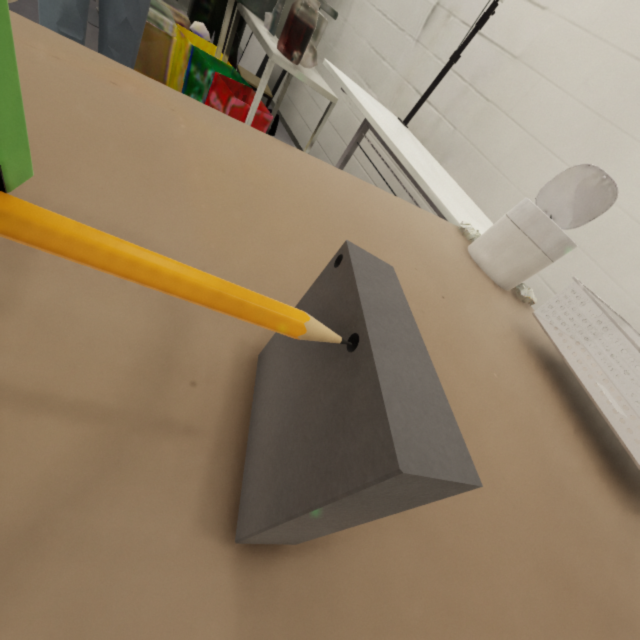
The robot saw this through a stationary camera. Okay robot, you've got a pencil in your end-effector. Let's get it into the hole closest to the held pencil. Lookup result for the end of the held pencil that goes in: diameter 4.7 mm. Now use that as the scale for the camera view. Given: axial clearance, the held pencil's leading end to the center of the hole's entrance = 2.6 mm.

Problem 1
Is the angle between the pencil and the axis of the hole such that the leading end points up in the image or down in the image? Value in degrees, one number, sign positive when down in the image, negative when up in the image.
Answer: -1
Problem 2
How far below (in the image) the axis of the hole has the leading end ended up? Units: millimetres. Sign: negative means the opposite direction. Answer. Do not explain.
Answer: 0.6
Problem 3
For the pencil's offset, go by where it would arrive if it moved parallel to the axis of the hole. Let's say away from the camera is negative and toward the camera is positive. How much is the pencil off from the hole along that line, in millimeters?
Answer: +4.2 mm
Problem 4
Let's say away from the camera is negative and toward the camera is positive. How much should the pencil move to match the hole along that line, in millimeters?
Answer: -4.2 mm
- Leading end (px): (352, 344)
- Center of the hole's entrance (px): (352, 342)
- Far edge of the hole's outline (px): (347, 340)
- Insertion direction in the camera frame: [0.84, 0.35, 0.42]
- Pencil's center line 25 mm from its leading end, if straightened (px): (267, 311)
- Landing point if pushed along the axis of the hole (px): (359, 347)
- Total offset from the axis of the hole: 4.2 mm
